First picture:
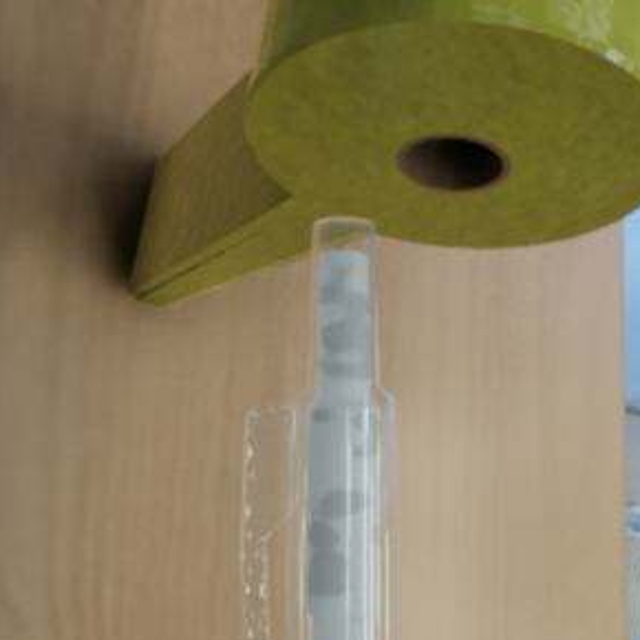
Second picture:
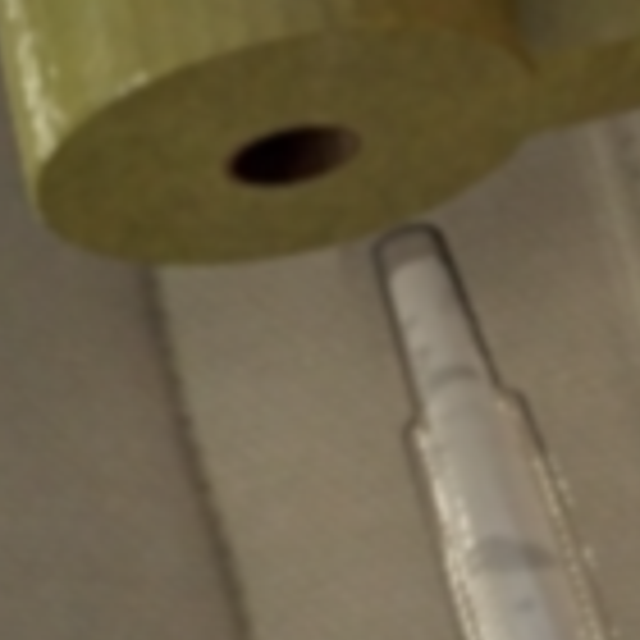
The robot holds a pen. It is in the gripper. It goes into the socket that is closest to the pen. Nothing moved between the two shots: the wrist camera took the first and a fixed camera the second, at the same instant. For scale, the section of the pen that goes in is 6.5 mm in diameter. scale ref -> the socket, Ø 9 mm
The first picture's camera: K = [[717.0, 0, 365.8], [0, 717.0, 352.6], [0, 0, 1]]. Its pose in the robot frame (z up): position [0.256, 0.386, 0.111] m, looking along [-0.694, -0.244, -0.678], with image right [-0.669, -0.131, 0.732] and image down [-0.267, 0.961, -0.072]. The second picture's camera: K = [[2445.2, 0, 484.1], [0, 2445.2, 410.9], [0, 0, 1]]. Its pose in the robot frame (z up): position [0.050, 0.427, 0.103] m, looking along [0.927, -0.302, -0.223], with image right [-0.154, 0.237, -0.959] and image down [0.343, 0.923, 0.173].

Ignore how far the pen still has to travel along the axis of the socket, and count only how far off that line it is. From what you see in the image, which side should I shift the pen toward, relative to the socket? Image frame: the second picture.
The left
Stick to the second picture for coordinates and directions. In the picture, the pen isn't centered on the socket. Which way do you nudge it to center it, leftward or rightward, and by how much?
Leftward, 6.7 mm
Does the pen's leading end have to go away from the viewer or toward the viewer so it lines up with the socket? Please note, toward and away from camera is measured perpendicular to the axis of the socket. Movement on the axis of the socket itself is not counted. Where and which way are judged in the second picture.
Toward
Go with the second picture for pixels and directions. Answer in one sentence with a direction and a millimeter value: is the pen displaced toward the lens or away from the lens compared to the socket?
It is displaced 6.4 mm away from the lens.
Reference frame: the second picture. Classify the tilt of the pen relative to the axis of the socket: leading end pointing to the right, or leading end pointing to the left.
Left
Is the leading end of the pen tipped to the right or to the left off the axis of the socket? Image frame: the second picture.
Left
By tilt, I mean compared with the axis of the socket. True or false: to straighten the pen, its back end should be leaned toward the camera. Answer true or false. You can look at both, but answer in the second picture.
false
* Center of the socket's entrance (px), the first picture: [452, 165]
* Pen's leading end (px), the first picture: [344, 221]
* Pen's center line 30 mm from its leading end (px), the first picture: [344, 558]
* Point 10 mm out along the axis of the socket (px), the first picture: [441, 268]
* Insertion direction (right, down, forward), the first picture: [0.13, -0.96, 0.24]
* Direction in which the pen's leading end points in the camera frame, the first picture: [0.00, -1.00, 0.09]
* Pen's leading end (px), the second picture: [406, 242]
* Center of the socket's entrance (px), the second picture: [291, 156]
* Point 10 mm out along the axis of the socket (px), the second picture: [321, 281]
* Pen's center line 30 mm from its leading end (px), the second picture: [519, 591]
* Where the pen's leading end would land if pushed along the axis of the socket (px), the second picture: [388, 170]
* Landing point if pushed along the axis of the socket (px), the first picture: [353, 162]
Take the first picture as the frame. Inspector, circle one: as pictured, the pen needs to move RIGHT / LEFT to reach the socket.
Right
